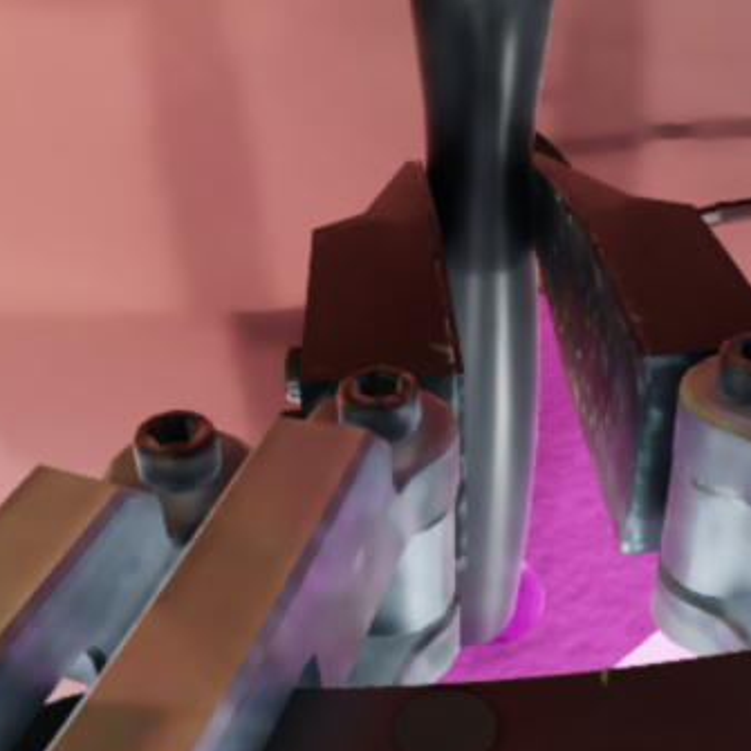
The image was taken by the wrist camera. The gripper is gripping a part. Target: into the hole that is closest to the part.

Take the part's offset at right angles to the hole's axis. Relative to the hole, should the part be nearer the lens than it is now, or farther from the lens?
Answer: Farther

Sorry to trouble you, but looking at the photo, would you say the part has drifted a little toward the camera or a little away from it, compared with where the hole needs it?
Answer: toward

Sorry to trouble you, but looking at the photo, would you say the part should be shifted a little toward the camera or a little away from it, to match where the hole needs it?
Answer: away

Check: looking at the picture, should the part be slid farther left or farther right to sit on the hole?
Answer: Farther right
